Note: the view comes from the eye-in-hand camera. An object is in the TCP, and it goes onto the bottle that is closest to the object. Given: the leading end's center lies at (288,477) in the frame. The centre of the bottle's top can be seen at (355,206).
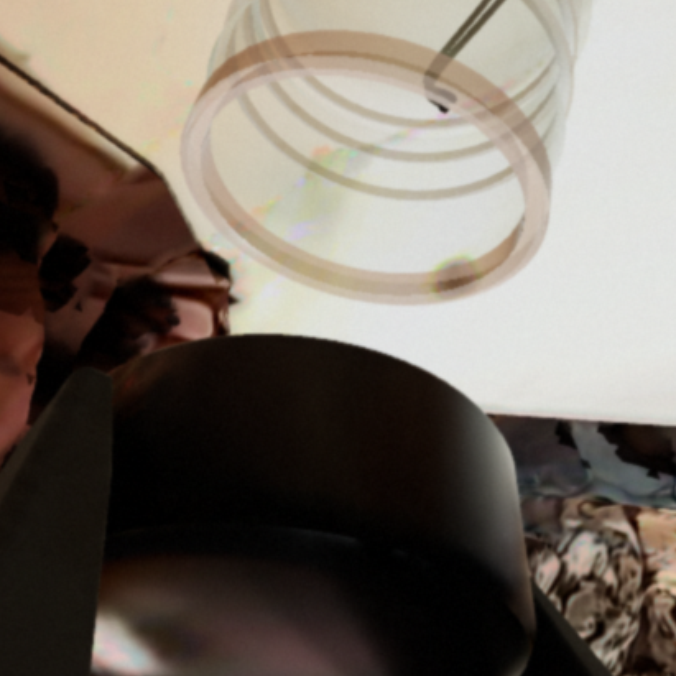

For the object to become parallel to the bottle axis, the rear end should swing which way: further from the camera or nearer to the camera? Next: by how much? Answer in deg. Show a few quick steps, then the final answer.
If it were straight, the object would be seen about 73° from end-on
It's seen about 59° from end-on
Its rear end leans 73 - 59 = 14° nearer to the camera, so its leading end points further from the camera
So: 14 deg further

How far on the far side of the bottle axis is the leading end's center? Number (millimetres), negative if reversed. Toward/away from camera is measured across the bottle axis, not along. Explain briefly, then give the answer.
Leading end at (288,477), bottle at (355,206)
Gap along the axis ≈ 29.9 mm
Pushed straight on, it lands at (343,278)
Its miss has a component of 72.3 px further from the camera
Scale that way ≈ 4.26 px/mm
Offset = 72.3 / 4.26 = 17.0 mm
So: 17.0

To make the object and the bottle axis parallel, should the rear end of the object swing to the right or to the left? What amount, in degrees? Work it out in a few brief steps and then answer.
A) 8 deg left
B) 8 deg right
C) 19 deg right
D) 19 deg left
Leading end at (288,477)
20 mm back along its center line: (270,648)
If it were straight, that would be at (239,653)
The difference has a component of 27.9 px to the right
At about 9.47 px/mm, that's 27.9 / 9.47 = 2.9 mm
Its rear end leans asin(2.9 / 20) = 8° that way, so its leading end points to the left
So: A
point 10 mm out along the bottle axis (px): (336,271)
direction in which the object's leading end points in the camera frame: [0.07, -0.68, 0.73]
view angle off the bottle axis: 52 deg
